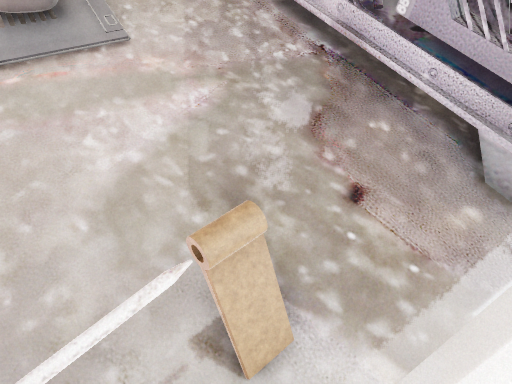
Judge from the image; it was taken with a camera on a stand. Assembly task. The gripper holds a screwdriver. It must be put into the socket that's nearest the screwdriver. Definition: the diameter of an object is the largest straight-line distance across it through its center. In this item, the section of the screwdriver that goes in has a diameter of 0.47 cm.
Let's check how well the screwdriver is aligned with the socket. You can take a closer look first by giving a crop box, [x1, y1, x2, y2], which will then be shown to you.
[100, 190, 230, 320]
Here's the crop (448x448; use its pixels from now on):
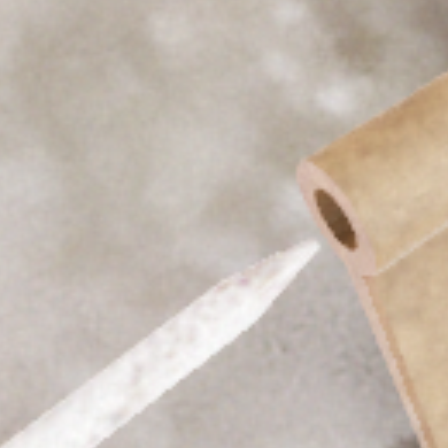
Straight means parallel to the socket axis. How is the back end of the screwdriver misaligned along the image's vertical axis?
Tilted down
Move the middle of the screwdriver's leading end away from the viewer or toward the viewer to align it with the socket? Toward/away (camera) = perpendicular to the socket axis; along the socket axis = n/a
Away
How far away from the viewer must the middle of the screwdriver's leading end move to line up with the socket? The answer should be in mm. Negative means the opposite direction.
5
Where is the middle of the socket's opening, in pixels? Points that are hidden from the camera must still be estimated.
(335, 219)
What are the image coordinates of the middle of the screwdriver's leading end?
(315, 242)
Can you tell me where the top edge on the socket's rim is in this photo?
(315, 188)
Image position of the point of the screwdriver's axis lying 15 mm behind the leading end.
(184, 341)
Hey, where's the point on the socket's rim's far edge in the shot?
(326, 225)
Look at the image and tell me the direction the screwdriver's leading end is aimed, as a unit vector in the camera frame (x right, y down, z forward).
[0.72, -0.52, 0.45]
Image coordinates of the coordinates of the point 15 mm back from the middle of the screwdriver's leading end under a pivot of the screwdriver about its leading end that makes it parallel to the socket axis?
(178, 331)
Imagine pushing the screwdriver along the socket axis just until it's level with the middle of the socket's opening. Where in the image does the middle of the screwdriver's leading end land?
(353, 218)
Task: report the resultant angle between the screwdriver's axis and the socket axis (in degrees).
4
